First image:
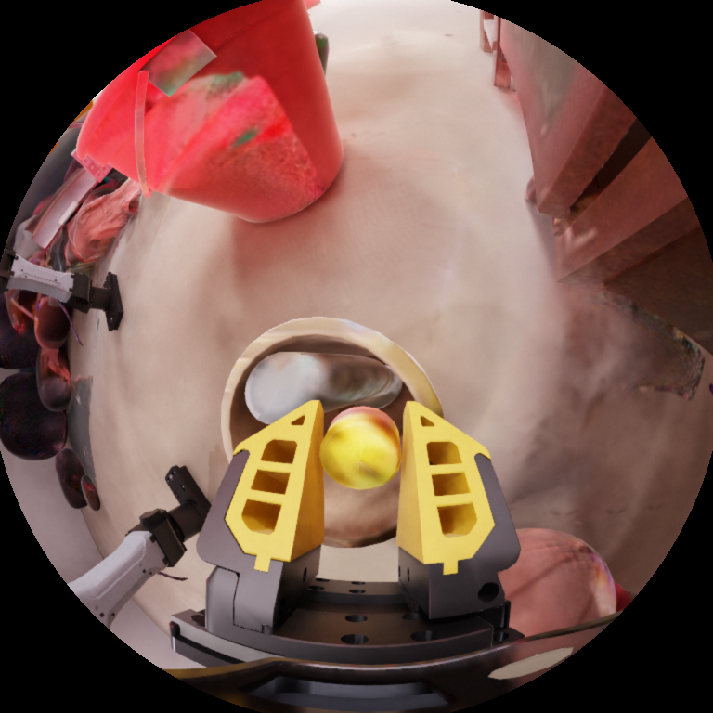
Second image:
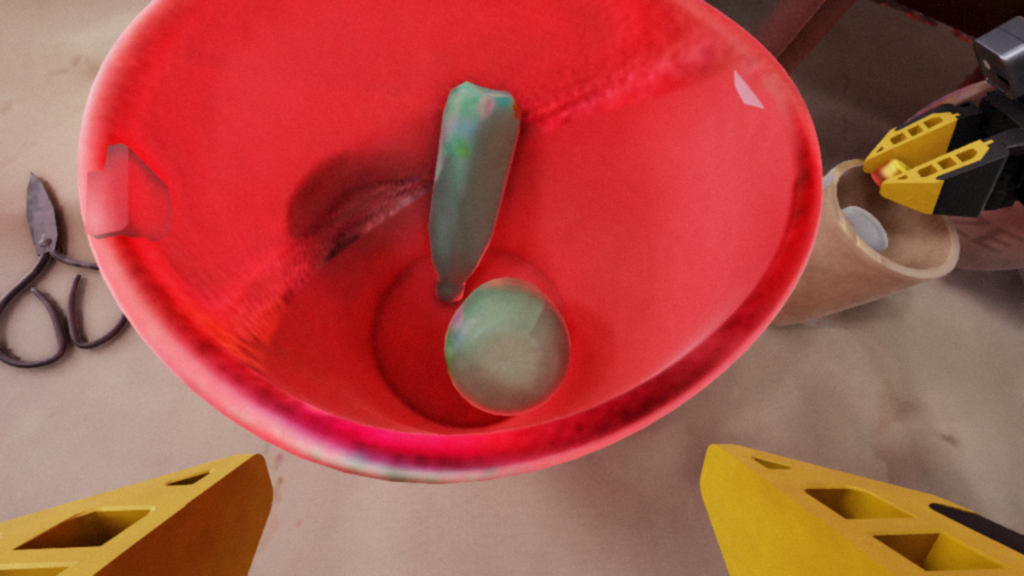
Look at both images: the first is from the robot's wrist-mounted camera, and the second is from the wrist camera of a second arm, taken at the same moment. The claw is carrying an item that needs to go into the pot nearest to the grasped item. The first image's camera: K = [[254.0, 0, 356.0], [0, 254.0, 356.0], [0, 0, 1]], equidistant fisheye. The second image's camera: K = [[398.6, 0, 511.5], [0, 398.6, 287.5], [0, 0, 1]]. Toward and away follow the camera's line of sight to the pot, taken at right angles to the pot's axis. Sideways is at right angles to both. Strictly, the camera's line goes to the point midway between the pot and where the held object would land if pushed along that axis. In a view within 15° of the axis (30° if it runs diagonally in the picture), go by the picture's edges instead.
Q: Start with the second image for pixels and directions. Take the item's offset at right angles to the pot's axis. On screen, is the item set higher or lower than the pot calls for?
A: higher
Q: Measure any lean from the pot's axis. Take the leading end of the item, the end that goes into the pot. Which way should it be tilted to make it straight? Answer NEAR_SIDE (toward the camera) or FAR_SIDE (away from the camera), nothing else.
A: FAR_SIDE
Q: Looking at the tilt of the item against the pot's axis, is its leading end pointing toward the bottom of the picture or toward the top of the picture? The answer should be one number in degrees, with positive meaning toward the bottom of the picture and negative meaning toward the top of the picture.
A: 2
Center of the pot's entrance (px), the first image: (312, 449)
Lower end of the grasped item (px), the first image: (363, 439)
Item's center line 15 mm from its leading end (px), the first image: (359, 457)
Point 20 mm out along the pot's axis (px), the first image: (292, 464)
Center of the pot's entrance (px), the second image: (894, 214)
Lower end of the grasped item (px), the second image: (884, 183)
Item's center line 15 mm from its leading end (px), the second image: (903, 171)
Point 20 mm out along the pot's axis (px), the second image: (918, 200)
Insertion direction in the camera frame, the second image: [-0.16, 0.40, 0.90]
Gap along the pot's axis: 6.0 mm
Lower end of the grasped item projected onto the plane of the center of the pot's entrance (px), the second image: (878, 187)
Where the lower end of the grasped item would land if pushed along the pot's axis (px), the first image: (366, 435)
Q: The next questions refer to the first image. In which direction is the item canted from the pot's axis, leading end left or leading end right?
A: Left
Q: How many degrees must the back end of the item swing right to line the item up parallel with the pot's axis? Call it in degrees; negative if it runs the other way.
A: -10
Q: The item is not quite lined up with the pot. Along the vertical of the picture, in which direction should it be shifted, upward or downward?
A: Downward
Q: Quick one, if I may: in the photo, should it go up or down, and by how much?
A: Down, 10.1 mm
